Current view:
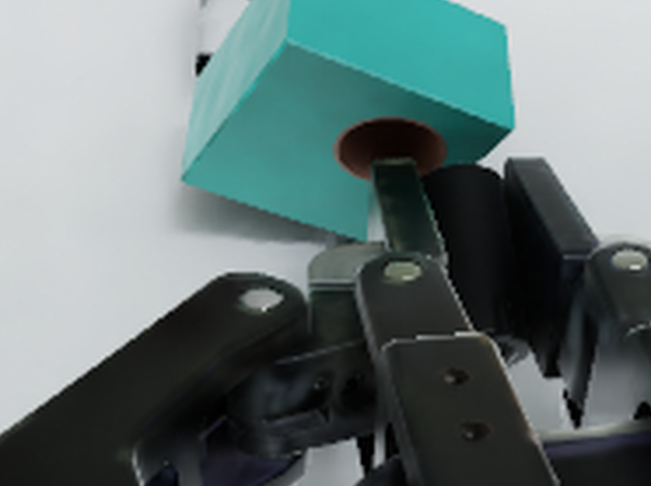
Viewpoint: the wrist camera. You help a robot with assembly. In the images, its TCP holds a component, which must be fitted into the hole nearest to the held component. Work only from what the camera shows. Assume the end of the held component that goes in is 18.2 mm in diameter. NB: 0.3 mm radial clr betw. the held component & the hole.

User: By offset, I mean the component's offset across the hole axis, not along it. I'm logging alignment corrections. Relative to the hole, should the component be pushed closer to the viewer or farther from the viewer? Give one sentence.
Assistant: It should be pushed closer to the viewer.
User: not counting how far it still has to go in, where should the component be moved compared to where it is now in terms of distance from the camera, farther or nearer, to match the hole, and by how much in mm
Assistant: nearer, 2.6 mm
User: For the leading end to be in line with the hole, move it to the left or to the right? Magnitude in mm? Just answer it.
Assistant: Left, 11.8 mm
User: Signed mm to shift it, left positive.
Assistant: 11.8 mm
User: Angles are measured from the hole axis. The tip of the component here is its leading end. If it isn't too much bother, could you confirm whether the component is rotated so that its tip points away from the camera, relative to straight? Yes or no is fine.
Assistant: No
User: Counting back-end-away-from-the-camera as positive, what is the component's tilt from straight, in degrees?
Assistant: 5 degrees
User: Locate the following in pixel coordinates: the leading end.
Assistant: [457, 186]
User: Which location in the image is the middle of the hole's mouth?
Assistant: [390, 151]
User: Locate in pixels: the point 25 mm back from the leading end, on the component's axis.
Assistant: [473, 316]
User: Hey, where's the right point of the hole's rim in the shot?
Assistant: [442, 150]
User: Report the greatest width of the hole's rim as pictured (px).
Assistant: 105 px
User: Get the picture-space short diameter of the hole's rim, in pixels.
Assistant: 62 px
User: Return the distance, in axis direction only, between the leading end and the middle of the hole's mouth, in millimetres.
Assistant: 6.1 mm
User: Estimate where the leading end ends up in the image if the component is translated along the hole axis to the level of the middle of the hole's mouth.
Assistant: [455, 158]
